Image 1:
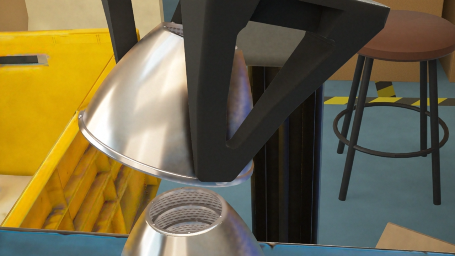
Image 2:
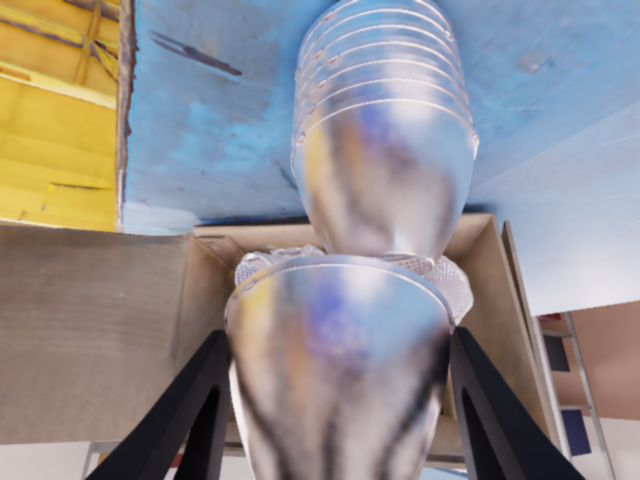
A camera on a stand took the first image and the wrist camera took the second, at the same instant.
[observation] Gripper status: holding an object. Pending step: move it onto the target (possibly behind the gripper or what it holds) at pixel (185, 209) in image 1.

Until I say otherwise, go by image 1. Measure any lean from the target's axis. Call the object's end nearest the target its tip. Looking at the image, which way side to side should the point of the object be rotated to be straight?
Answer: Right
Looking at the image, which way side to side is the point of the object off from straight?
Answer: Left
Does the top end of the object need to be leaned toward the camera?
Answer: Yes
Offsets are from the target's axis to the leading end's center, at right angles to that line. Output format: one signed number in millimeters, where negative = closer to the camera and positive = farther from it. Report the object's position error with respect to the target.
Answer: 17
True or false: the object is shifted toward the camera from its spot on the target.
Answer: False
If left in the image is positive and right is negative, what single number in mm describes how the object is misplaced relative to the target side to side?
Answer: +5 mm
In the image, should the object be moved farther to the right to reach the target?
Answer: Yes
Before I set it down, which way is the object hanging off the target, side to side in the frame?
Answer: Left
